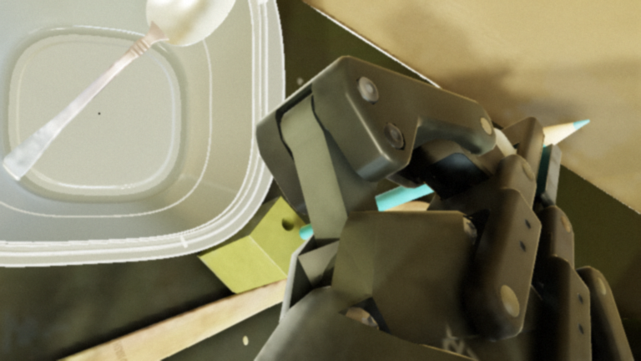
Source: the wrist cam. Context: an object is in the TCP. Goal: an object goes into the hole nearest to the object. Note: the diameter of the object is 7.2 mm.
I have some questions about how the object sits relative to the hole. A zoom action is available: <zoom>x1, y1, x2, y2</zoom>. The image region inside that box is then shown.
<zoom>260, 170, 360, 270</zoom>
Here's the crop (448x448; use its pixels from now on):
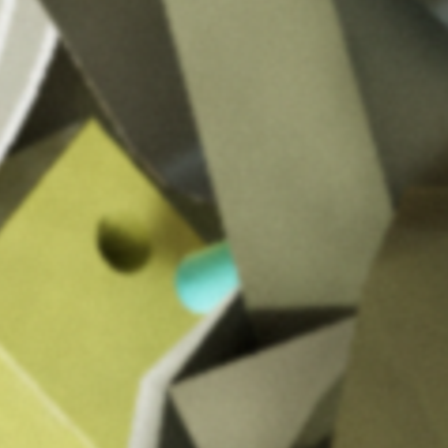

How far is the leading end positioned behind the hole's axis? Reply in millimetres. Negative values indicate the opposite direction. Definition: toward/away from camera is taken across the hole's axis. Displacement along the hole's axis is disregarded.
4.4

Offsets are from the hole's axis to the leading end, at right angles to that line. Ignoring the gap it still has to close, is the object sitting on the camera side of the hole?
No

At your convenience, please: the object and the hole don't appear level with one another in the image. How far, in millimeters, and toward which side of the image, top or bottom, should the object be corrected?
Toward the top, 7.8 mm
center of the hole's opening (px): [124, 241]
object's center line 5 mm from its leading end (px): [221, 275]
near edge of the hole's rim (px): [99, 251]
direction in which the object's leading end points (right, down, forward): [-0.61, 0.30, 0.73]
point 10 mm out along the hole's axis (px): [176, 219]
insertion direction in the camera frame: [-0.63, 0.31, 0.72]
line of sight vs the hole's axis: 39.1°
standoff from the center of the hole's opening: 3.6 mm
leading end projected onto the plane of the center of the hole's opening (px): [176, 293]
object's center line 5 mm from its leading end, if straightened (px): [222, 275]
